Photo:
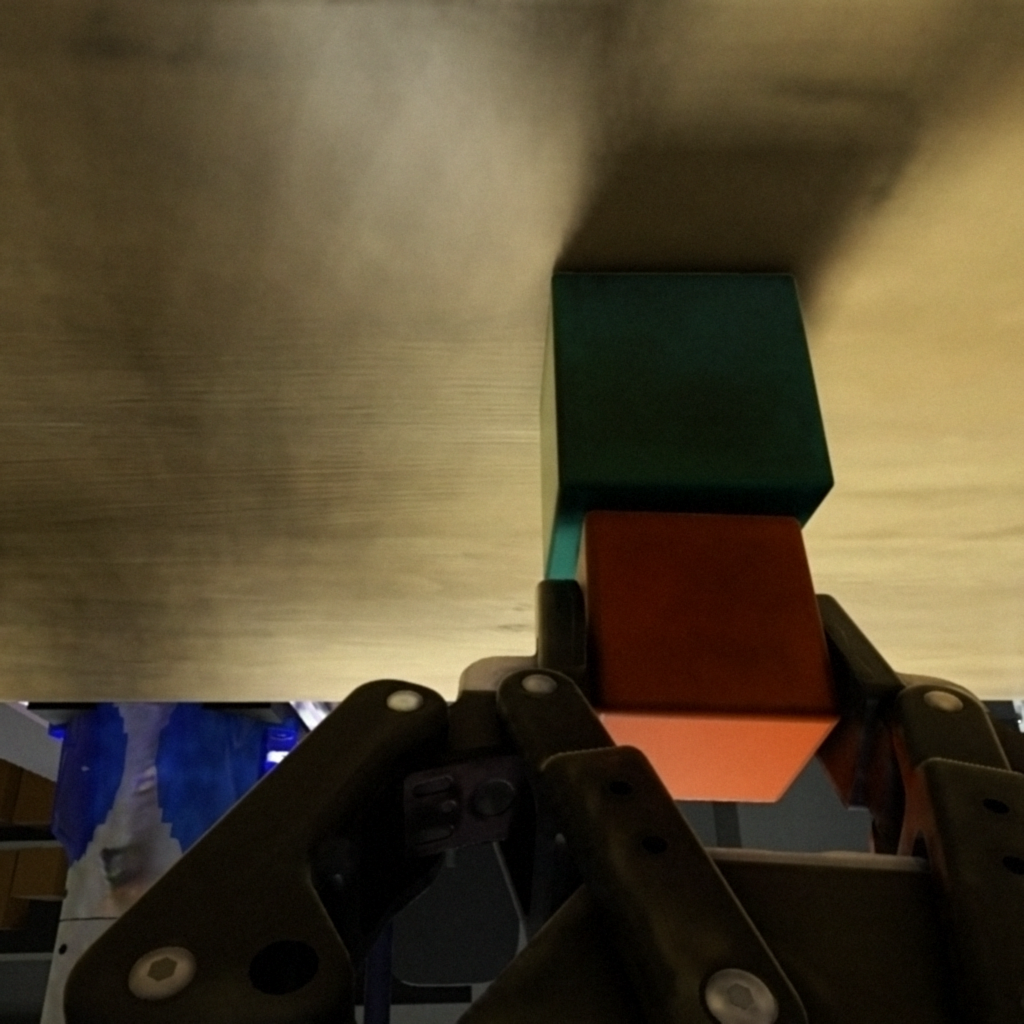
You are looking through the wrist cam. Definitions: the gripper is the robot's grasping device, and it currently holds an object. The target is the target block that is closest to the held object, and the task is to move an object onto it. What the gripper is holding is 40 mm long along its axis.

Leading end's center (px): (675, 568)
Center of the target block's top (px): (673, 544)
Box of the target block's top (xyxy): [543, 485, 839, 591]
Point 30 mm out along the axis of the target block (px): (688, 689)
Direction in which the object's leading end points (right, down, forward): [0.02, -0.80, 0.60]
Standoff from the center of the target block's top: 6.4 mm
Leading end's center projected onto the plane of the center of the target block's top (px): (672, 539)

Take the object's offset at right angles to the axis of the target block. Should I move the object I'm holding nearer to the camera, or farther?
I should move it farther.

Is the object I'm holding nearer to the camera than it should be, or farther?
It's nearer than it should be.

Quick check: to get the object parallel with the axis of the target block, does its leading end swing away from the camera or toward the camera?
Toward
